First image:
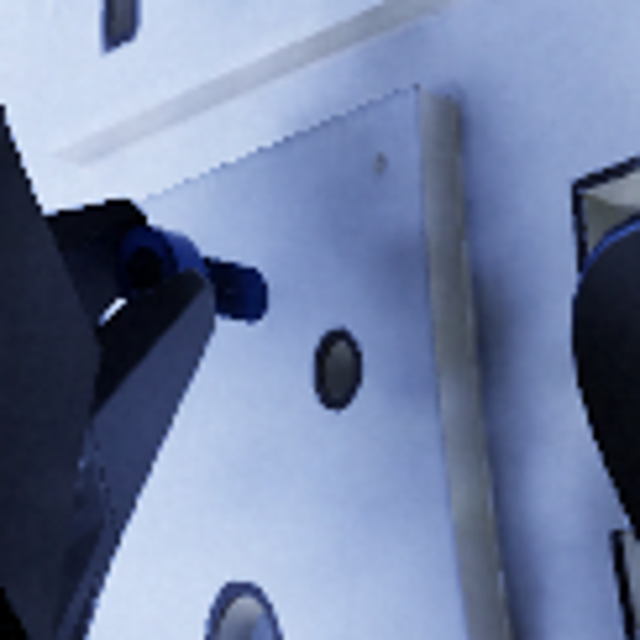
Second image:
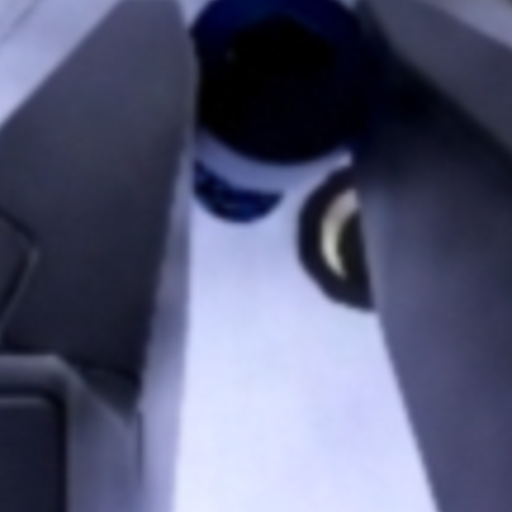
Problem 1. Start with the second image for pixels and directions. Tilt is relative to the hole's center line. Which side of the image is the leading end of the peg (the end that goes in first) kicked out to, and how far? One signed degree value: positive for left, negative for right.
17°
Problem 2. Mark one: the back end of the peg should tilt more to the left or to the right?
left
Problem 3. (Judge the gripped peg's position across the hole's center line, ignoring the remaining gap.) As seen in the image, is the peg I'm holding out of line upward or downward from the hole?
upward
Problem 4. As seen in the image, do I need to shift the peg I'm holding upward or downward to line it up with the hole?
downward
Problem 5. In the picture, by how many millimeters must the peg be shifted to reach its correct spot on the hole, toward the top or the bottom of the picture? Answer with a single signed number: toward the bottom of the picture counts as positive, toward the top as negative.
+3 mm
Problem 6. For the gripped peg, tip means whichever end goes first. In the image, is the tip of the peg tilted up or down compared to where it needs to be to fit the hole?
down
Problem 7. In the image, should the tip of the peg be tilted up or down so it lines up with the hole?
up
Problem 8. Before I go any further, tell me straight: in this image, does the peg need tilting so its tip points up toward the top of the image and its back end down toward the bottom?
Yes
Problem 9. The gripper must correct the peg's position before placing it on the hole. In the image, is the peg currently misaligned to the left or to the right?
To the left
